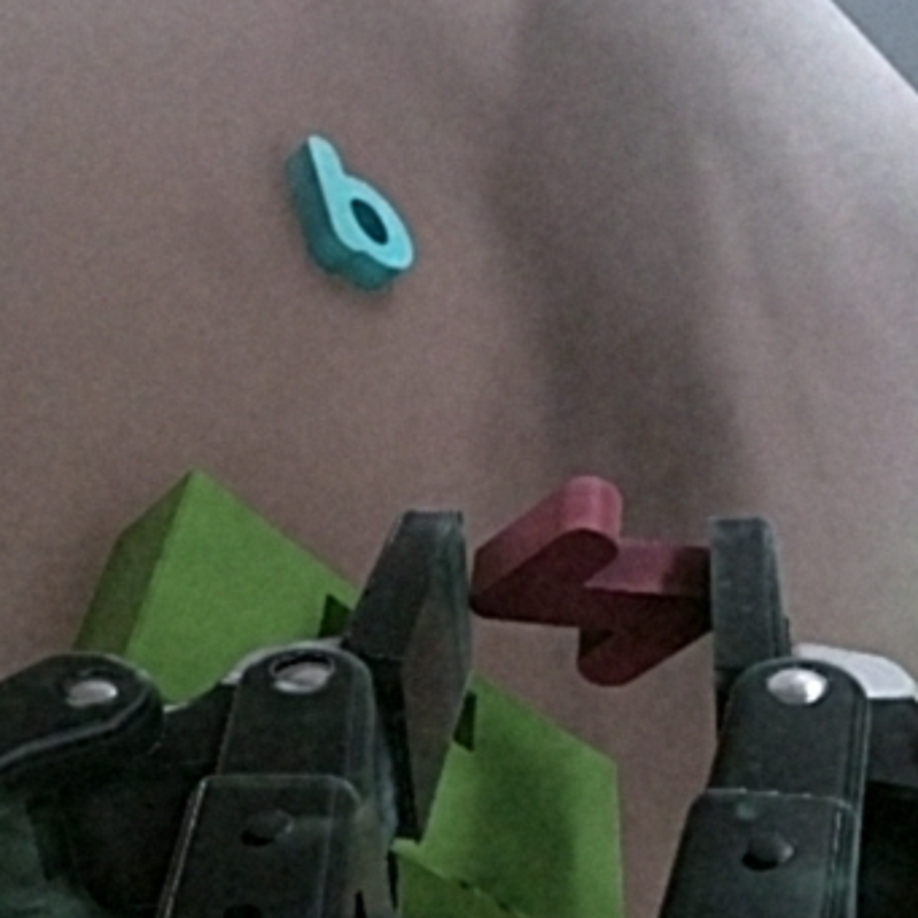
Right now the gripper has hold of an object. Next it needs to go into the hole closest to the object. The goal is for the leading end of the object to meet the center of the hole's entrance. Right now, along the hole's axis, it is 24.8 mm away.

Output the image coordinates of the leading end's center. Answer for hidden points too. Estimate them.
(538, 628)
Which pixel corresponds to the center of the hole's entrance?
(399, 674)
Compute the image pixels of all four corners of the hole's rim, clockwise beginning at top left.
(327, 591), (476, 695), (472, 753), (315, 649)
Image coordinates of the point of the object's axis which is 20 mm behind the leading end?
(647, 551)
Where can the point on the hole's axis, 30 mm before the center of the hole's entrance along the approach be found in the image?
(555, 562)
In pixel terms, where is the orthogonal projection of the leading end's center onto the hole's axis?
(526, 583)
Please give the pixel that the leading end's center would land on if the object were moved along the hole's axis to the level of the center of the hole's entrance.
(407, 718)
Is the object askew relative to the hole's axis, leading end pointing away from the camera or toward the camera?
away
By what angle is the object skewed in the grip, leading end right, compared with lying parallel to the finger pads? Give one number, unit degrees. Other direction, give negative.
-44.0
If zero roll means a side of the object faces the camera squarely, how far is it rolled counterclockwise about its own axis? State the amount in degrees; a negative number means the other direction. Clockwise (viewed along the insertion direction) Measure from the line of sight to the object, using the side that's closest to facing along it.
35.7
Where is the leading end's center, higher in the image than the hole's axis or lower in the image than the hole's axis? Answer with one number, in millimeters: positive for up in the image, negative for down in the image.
-5.4
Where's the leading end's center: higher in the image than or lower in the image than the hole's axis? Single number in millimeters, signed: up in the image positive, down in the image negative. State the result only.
-5.4
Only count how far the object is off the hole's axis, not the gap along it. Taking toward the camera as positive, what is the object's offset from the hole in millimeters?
4.6 mm
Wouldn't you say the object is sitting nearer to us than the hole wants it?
Yes
